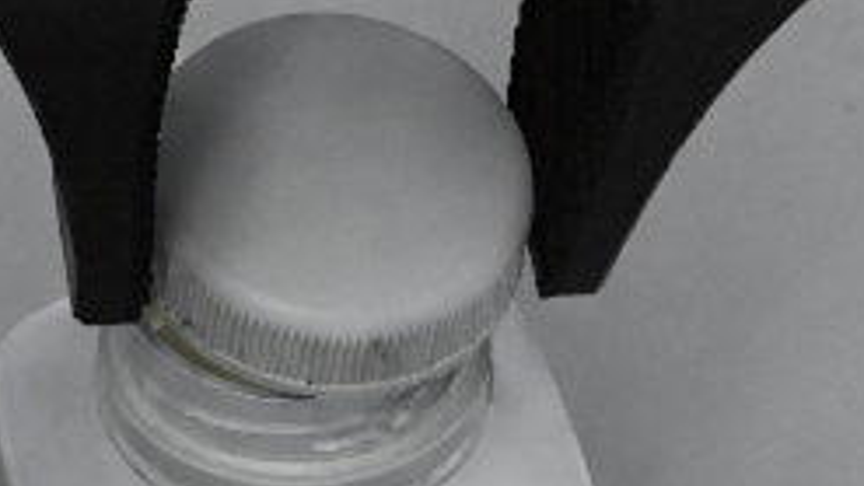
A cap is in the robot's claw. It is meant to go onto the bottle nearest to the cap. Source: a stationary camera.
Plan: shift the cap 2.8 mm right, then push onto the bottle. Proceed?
No. That move goes the wrong way. Swing the cap's back end 6 deg left and 9 deg to the far side, pivoting on its lower end. Shift the cap 2.8 mm left. Then guide it straight on.
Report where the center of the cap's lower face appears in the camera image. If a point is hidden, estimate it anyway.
[324, 231]
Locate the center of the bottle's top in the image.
[296, 270]
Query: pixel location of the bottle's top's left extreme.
[117, 267]
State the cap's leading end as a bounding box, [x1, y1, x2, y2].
[124, 70, 523, 398]
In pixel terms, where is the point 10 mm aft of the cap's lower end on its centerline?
[336, 172]
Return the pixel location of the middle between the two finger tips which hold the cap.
[325, 227]
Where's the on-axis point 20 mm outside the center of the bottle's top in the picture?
[297, 127]
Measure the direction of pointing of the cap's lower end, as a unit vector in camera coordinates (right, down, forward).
[-0.13, 0.55, 0.82]
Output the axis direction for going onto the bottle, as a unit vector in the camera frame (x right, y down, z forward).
[-0.03, 0.68, 0.73]
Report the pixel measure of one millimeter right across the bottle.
10.1
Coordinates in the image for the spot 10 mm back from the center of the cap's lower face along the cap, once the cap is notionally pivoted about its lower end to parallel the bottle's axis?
[325, 160]
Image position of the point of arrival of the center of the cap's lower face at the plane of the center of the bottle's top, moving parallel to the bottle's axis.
[324, 272]
